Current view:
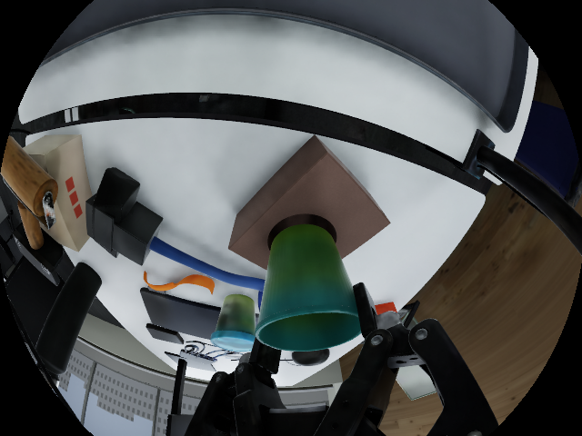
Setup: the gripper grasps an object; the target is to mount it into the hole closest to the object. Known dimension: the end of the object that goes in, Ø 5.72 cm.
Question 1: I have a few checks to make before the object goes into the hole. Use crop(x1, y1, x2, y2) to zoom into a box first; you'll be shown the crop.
crop(170, 150, 400, 380)
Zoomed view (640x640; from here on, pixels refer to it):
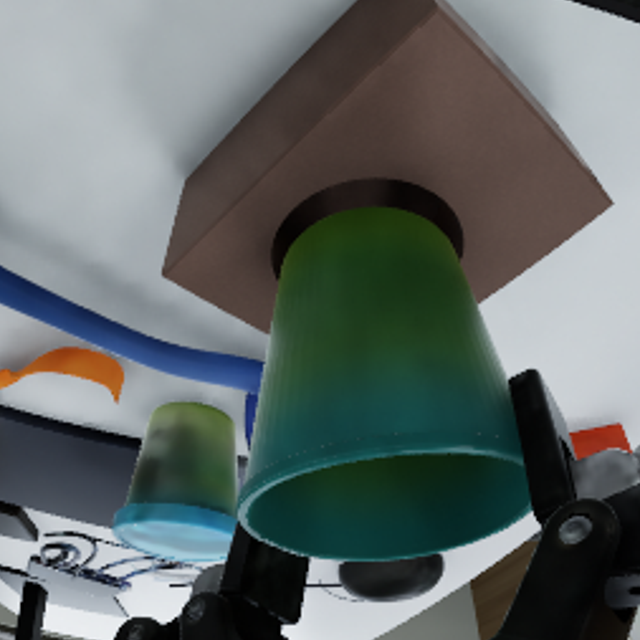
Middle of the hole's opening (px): (368, 257)
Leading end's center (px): (369, 272)
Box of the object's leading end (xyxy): [282, 203, 454, 327]
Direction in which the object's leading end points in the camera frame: [-0.04, -0.58, 0.81]
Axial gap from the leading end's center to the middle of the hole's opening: 3.2 mm
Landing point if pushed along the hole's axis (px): (368, 264)

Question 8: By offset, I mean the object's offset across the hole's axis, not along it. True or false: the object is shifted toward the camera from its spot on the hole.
False
